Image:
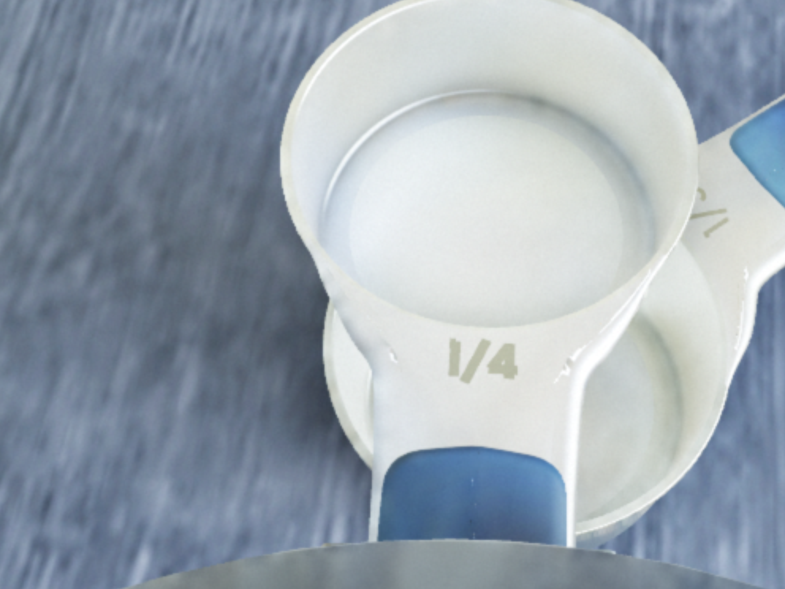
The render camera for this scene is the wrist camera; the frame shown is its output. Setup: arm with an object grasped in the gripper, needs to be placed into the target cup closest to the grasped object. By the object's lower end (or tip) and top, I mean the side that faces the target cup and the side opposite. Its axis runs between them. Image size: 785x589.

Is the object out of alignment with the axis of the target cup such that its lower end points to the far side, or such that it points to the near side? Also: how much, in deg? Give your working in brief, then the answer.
If it were straight, the object would be seen about 28° from end-on
It's seen about 29° from end-on
Its top leans 29 - 28 = 1° to the far side, so its lower end points to the near side
So: 1 degree to the near side
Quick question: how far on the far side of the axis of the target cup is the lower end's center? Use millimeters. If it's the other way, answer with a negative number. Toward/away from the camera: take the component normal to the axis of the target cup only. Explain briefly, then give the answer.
Lower end at (486, 230), target cup at (526, 335)
Gap along the axis ≈ 11.4 mm
Pushed straight in, it lands at (485, 263)
Its miss has a component of 70.1 px to the far side
Scale that way ≈ 5.53 px/mm
Offset = 70.1 / 5.53 = 12.7 mm
So: +12.7
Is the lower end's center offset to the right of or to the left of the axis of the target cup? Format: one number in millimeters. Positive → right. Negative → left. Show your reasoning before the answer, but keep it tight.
Lower end at (486, 230), target cup at (526, 335)
Gap along the axis ≈ 11.4 mm
Pushed straight in, it lands at (485, 263)
Its miss has a component of 43.1 px left
Scale that way ≈ 6.09 px/mm
Offset = 43.1 / 6.09 = 7.1 mm
So: -7.1
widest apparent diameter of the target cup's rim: 388 px
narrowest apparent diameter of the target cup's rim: 357 px
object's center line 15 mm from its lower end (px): (488, 181)
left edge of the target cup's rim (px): (332, 327)
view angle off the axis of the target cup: 24 degrees
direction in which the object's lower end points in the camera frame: [0.00, 0.55, 0.84]
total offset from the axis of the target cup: 14.5 mm
